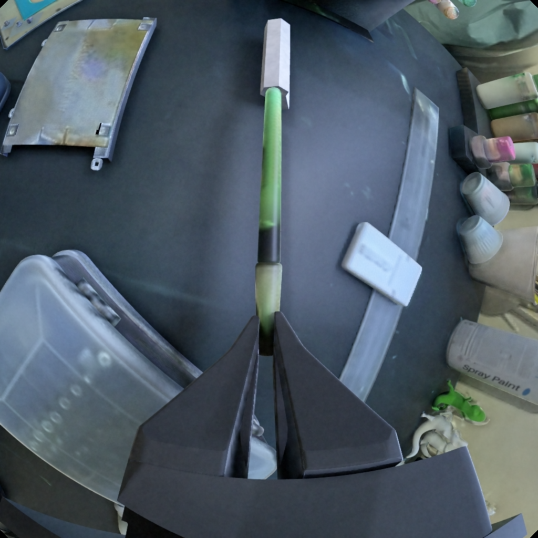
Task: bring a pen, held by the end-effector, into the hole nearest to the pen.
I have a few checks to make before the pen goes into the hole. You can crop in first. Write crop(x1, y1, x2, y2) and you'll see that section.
crop(220, 70, 320, 170)
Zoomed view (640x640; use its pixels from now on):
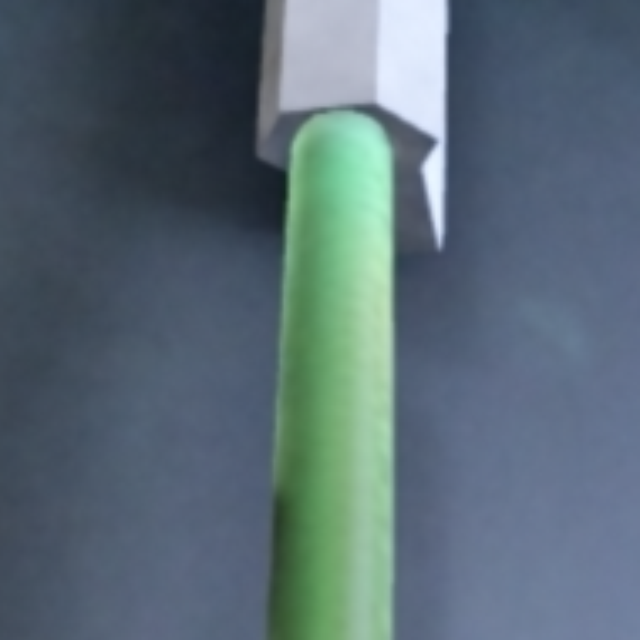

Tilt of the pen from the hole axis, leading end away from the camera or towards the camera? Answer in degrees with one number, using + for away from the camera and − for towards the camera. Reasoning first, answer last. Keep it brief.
If it were straight, the pen would be seen about 57° from end-on
It's seen about 50° from end-on
Its tail end leans 57 - 50 = 7° towards the camera, so its leading end points away from the camera
Answer: 7

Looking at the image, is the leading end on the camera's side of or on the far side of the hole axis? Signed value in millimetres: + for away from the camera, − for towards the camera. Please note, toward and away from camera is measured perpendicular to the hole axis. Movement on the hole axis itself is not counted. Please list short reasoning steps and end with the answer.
Leading end at (342,130), hole at (348,148)
Gap along the axis ≈ 3.5 mm
Pushed straight in, it lands at (343,98)
Its miss has a component of 49.7 px towards the camera
Scale that way ≈ 5.98 px/mm
Offset = 49.7 / 5.98 = 8.3 mm
Answer: -8.3

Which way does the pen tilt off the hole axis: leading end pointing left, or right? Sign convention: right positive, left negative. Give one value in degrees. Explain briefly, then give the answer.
Leading end at (342,130)
30 mm back along its center line: (333,424)
If it were straight, that would be at (329,445)
The difference has a component of 3.8 px right
At about 13.26 px/mm, that's 3.8 / 13.26 = 0.3 mm
Its tail end leans asin(0.3 / 30) = 1° that way, so its leading end points left
Answer: -1

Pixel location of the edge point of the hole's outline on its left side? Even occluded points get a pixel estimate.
(294,146)

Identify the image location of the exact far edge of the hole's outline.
(347,174)

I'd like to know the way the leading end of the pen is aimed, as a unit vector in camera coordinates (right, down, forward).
[0.03, -1.00, 0.01]

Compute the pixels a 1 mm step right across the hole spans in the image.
11.6

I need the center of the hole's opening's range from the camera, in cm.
15.5 cm

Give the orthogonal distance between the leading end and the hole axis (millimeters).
8.3 mm
